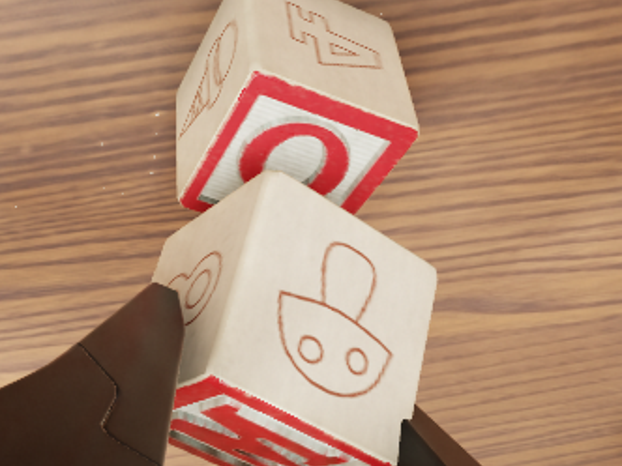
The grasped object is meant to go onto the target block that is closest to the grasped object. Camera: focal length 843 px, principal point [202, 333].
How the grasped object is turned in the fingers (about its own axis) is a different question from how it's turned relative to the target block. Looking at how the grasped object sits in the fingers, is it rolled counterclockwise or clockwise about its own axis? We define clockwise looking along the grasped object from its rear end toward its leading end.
Clockwise
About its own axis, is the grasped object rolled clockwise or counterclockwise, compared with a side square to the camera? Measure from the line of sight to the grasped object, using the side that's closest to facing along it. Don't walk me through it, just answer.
Clockwise
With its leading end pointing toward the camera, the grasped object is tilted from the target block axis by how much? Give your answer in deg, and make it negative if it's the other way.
10
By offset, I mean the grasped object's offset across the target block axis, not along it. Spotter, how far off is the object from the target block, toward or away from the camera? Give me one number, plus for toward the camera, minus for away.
+2.2 mm
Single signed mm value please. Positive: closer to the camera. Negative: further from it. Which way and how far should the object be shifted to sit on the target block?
-2.2
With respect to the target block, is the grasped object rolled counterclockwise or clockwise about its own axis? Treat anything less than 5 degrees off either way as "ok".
Clockwise
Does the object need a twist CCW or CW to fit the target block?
It needs a 9° twist CCW.
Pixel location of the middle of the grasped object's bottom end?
[295, 253]
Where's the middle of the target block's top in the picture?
[294, 170]
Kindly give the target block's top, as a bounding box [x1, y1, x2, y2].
[173, 66, 426, 253]
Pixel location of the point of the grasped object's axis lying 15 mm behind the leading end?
[271, 343]
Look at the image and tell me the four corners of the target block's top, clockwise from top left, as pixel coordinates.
[253, 66], [426, 131], [326, 253], [173, 206]
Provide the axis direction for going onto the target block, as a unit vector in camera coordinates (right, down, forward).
[-0.02, -0.80, 0.61]
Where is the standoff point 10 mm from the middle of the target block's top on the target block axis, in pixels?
[300, 214]
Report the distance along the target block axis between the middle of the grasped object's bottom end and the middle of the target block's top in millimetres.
20.0 mm
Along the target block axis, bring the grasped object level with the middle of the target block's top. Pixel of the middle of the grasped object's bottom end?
[284, 162]
